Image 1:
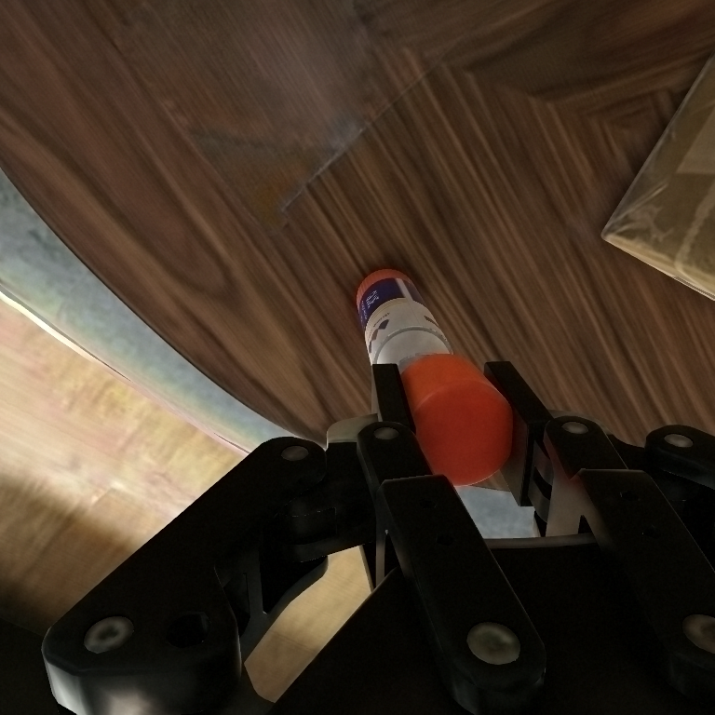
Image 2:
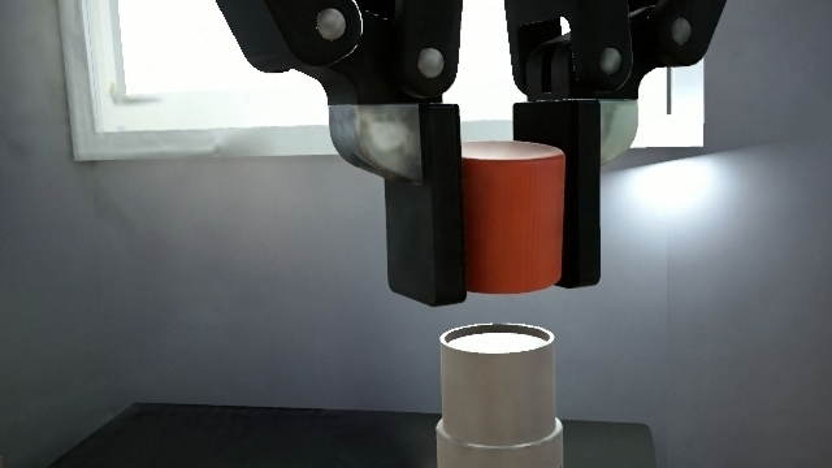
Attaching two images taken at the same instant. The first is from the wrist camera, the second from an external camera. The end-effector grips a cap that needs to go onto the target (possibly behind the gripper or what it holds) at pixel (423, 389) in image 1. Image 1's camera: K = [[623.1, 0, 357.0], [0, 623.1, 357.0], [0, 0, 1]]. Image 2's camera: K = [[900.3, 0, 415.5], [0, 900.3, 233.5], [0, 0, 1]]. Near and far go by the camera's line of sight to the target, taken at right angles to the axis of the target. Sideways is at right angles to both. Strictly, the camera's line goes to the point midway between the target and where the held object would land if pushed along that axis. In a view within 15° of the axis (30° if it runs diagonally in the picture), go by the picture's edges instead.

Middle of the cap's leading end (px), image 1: x=439, y=400
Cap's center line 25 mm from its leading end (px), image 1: x=461, y=435
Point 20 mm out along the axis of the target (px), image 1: x=436, y=420
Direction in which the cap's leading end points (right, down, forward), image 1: [-0.08, -0.25, 0.96]
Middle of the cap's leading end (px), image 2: x=494, y=273
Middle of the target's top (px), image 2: x=496, y=337
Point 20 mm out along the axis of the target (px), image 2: x=494, y=242
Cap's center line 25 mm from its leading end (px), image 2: x=497, y=151
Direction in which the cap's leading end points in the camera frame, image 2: [-0.01, 0.97, 0.25]
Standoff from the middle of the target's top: 0.014 m
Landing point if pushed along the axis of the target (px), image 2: x=495, y=341
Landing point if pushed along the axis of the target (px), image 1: x=430, y=380
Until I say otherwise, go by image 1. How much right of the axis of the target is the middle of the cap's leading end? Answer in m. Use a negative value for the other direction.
0.003
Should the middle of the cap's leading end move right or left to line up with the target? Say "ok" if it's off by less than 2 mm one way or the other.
Left
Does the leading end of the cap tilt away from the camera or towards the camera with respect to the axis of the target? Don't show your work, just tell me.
Away
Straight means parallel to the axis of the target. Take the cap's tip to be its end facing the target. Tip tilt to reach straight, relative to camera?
6° toward the camera.
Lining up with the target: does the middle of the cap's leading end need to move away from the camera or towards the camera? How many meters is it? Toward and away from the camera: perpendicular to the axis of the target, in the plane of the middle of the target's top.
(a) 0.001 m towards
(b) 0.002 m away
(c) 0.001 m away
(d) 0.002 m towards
b
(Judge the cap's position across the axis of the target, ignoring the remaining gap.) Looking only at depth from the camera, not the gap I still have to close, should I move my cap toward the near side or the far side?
Toward the far side.
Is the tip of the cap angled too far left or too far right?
Too far left
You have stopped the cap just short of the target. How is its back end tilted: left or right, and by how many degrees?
Right, 3°
